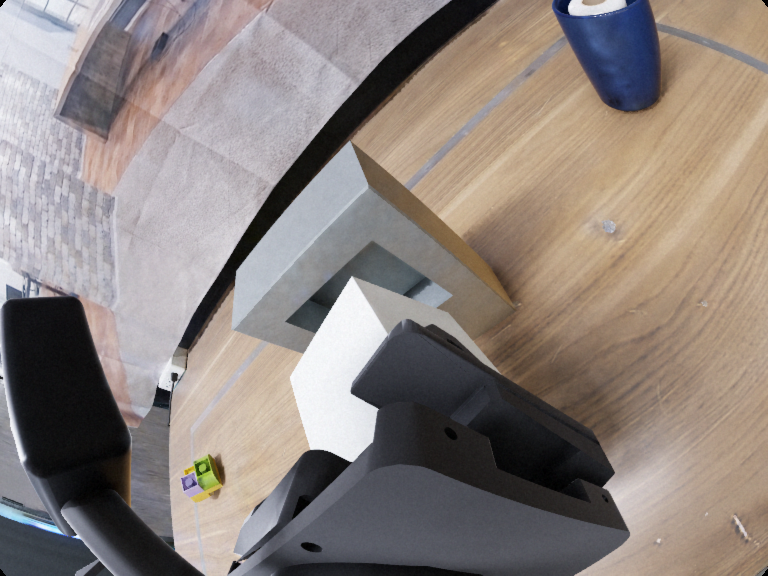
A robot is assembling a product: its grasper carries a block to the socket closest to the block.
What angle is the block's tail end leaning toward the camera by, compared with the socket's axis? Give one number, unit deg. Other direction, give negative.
10.3
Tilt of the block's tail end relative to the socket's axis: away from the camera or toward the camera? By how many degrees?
toward, 10.3 degrees
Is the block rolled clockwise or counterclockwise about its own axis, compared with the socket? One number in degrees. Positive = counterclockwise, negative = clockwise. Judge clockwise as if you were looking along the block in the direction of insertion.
7.7
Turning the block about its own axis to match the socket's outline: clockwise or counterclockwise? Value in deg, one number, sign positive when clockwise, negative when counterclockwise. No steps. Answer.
7.7
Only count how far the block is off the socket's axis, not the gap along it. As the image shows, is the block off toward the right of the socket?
No
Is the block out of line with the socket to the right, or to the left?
left
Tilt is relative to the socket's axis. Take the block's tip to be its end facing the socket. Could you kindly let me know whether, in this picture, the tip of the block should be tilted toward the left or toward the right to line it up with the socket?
The tip should be tilted toward the right.
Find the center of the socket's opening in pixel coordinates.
[372, 308]
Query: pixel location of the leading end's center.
[371, 344]
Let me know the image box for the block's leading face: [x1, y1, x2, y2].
[289, 275, 448, 391]
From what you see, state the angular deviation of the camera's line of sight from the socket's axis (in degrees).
52.6 degrees
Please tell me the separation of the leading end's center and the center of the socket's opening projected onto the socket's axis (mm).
23.6 mm
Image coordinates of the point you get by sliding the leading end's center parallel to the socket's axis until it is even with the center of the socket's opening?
[362, 309]
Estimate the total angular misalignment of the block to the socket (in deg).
14.9 degrees
